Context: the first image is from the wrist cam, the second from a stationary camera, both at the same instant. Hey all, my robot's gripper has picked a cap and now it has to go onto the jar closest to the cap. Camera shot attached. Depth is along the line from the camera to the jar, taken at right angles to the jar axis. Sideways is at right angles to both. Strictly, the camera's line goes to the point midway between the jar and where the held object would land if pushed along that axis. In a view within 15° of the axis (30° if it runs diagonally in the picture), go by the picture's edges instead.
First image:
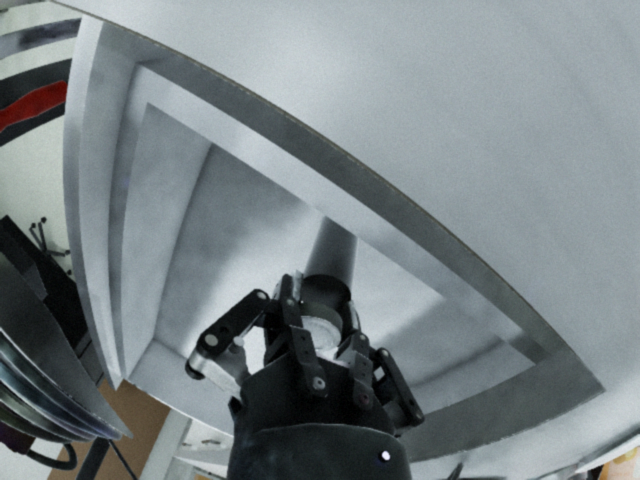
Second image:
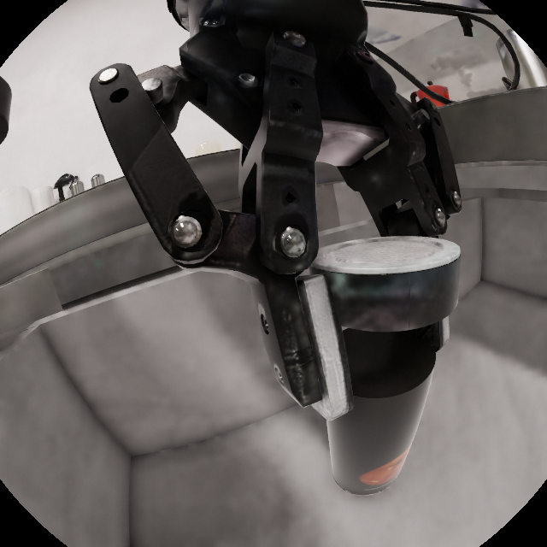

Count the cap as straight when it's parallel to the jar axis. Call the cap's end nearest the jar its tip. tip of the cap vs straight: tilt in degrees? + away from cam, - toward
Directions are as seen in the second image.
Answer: -4°
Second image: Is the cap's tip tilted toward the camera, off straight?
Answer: Yes.
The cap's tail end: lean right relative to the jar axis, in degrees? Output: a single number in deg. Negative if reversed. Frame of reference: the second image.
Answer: +1
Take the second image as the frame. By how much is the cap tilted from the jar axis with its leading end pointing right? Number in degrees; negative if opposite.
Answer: -1
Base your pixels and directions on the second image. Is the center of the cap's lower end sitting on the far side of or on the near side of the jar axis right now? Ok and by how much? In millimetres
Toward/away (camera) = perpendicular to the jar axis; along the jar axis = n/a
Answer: 4.2 mm to the near side
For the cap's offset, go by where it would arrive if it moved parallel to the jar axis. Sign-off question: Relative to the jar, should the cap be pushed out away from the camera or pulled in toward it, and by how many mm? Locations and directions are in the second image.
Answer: Out away from the camera, 4.2 mm
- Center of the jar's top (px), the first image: [324, 294]
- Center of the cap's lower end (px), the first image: [313, 321]
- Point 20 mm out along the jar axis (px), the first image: [319, 315]
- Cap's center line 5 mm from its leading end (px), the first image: [312, 327]
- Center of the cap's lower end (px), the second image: [385, 294]
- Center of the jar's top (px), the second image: [377, 352]
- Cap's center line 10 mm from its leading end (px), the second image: [384, 258]
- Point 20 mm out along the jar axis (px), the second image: [376, 299]
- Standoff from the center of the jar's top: 23.4 mm
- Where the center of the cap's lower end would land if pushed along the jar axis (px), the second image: [384, 360]
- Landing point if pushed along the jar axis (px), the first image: [319, 297]
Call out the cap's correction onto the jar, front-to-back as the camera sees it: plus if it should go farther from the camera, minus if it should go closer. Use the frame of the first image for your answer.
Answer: -3.9 mm
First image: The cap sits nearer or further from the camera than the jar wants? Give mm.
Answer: Further, 3.9 mm.
